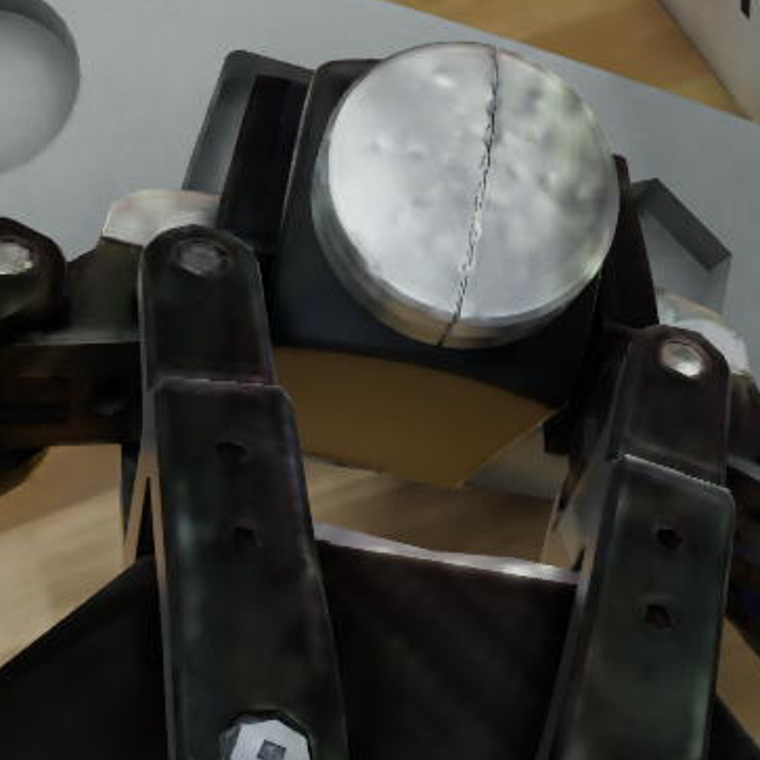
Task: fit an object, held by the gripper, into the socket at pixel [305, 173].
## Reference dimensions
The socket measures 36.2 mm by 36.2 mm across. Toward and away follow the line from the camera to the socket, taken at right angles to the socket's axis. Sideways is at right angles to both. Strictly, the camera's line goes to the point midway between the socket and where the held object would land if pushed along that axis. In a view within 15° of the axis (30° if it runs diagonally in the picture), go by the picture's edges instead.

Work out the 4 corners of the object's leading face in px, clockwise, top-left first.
(271, 215), (498, 266), (461, 491), (222, 441)
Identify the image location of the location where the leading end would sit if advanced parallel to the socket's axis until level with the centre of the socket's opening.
(356, 365)
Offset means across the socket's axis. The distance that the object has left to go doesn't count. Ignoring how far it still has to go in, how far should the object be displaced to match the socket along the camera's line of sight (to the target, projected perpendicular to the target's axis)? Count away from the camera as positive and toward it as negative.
+25.3 mm
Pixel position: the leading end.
(365, 351)
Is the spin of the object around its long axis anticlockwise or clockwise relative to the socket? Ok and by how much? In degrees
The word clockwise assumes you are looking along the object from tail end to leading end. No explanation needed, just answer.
4° anticlockwise
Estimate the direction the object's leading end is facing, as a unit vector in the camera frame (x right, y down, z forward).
[-0.09, 0.29, 0.95]
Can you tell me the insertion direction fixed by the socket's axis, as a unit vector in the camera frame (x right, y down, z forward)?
[-0.10, 0.27, 0.96]
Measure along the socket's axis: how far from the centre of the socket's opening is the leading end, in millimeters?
9.0 mm
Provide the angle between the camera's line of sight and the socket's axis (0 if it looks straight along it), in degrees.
22
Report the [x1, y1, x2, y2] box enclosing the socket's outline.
[162, 44, 440, 311]
